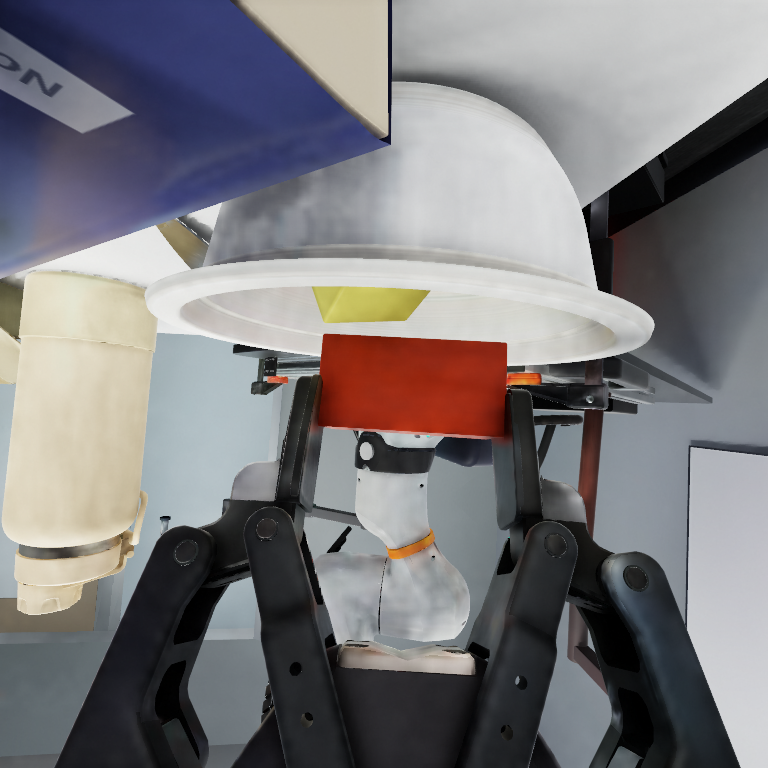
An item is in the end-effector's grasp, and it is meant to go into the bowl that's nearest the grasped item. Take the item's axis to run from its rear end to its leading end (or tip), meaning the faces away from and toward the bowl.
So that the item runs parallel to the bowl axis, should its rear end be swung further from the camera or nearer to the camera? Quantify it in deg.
further, 5°
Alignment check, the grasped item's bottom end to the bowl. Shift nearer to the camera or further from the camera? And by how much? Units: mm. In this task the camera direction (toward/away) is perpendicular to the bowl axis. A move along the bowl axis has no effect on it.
Hard to tell from this view: probably between 4.0 mm further and 14.0 mm further. I'd look again from closer, or from another side.
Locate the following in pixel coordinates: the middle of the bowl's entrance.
[394, 340]
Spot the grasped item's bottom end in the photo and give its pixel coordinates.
[413, 346]
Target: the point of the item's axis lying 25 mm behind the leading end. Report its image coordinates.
[409, 419]
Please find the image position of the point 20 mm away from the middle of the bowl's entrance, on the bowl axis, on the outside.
[390, 396]
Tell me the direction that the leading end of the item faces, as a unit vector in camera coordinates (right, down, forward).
[0.07, -0.99, 0.15]
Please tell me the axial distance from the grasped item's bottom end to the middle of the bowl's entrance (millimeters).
2.8 mm
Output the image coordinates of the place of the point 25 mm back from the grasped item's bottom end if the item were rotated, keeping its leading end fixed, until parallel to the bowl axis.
[408, 419]
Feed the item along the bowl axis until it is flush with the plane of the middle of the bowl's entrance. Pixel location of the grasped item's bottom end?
[413, 338]
